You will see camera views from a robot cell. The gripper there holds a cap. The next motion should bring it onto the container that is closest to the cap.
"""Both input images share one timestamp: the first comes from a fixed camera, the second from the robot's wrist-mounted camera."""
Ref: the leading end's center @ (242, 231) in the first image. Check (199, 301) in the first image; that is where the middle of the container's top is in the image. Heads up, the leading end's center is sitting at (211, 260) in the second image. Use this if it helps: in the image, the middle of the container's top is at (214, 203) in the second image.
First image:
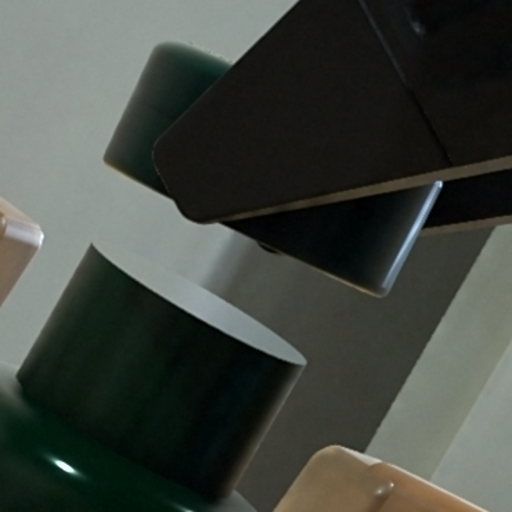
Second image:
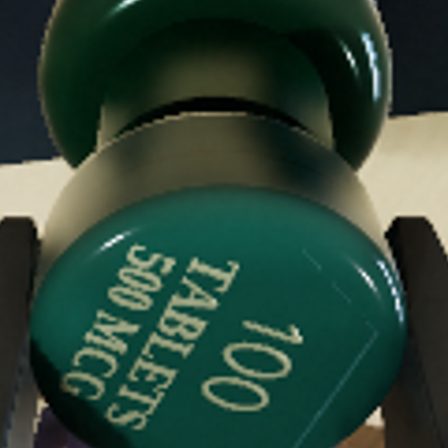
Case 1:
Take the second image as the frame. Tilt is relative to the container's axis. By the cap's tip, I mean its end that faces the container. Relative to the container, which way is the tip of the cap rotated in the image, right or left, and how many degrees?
Left, 3 degrees

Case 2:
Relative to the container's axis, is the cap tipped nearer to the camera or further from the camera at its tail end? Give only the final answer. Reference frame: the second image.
nearer

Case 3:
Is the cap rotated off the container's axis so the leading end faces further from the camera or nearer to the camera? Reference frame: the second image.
further

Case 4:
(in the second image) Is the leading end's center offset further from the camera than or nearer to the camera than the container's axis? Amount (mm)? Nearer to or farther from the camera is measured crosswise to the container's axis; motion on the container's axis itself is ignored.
further, 0.3 mm
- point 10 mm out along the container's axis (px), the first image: (239, 232)
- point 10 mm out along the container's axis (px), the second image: (214, 255)
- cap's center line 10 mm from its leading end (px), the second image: (216, 313)
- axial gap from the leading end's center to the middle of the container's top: 10.4 mm
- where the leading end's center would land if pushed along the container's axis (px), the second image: (212, 205)
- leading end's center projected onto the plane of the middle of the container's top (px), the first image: (201, 303)
